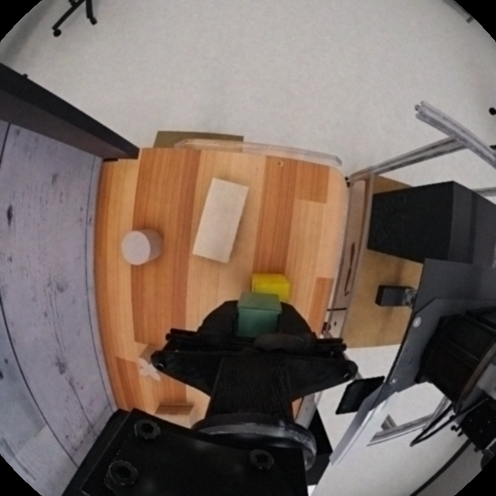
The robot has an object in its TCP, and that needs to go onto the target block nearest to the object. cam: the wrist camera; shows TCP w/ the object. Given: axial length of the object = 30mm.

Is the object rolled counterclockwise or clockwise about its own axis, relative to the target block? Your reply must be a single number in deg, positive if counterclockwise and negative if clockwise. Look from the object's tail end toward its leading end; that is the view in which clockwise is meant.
-4

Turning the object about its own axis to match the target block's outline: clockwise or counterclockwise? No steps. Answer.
counterclockwise

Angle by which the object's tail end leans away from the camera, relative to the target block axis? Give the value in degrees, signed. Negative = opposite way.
0

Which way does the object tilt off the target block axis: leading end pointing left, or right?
right
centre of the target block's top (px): (271, 299)
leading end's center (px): (258, 309)
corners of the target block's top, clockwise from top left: (253, 282), (290, 282), (287, 315), (252, 315)
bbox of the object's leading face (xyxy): [238, 290, 279, 327]
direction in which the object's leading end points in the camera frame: [0.07, -0.14, 0.99]
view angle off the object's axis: 24°
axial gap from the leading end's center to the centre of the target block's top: 10.2 mm
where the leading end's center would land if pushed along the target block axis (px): (257, 304)
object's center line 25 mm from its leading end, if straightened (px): (260, 324)
